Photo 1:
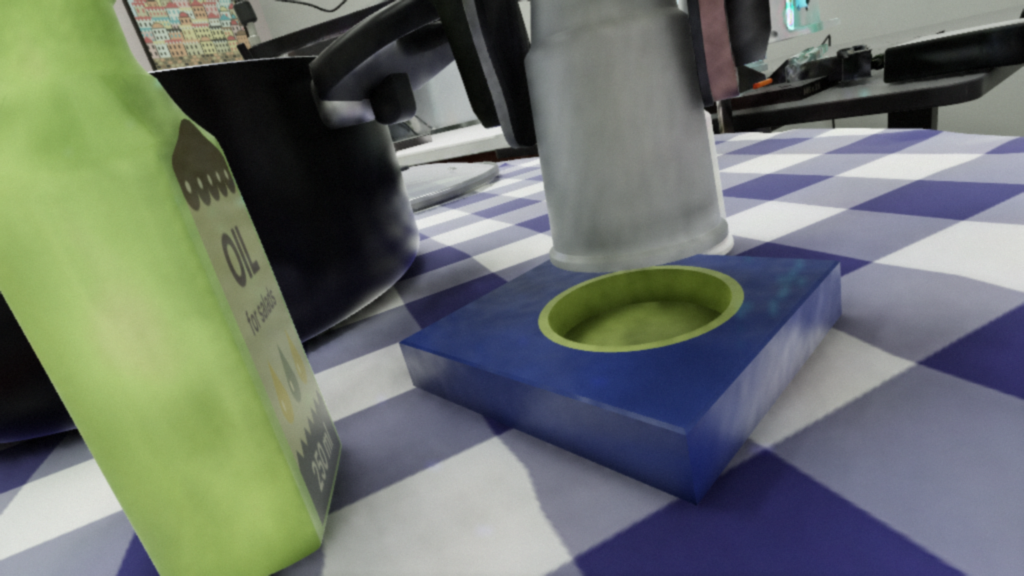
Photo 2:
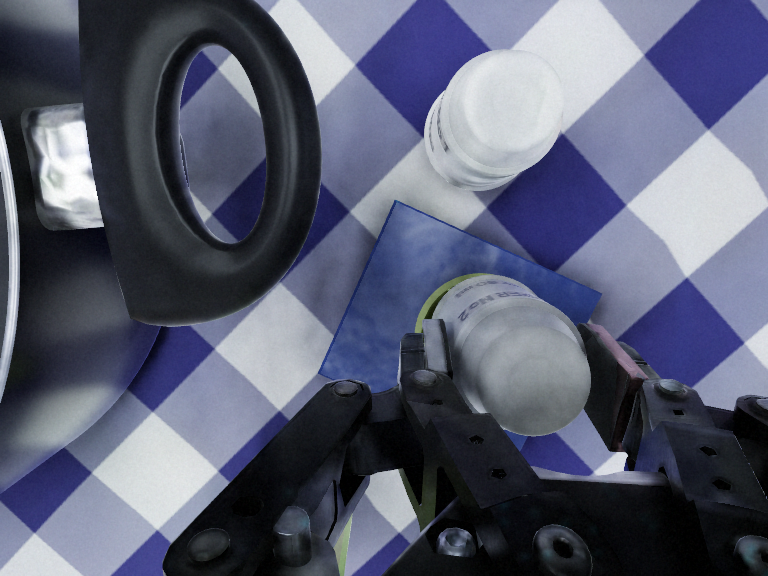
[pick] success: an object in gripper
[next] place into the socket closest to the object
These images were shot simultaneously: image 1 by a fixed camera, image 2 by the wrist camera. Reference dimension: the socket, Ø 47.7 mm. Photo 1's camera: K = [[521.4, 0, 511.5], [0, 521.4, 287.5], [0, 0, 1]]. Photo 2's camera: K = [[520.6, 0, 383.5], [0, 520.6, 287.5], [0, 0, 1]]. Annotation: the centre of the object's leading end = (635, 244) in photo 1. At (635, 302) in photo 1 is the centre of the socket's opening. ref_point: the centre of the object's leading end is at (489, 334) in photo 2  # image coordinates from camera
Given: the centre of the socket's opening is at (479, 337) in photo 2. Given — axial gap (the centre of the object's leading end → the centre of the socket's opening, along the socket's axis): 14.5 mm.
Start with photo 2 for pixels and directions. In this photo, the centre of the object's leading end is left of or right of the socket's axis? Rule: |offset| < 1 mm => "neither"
Right
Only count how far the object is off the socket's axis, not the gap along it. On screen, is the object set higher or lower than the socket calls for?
higher
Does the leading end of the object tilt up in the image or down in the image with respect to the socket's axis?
Down
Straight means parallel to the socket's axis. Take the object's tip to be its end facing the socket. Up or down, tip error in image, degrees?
Down 3°
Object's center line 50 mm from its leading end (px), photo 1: (604, 43)
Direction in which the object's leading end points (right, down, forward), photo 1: [0.21, 0.94, 0.28]
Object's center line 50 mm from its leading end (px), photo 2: (518, 364)
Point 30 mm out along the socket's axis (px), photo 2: (491, 357)
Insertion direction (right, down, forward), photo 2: [0.03, -0.15, 0.99]
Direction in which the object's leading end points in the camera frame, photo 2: [0.03, -0.09, 1.00]
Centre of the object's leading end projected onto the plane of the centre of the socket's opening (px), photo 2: (483, 325)
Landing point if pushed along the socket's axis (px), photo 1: (643, 294)
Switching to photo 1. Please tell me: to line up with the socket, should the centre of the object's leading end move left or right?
Left
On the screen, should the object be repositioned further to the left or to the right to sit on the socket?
It should be repositioned further to the left.
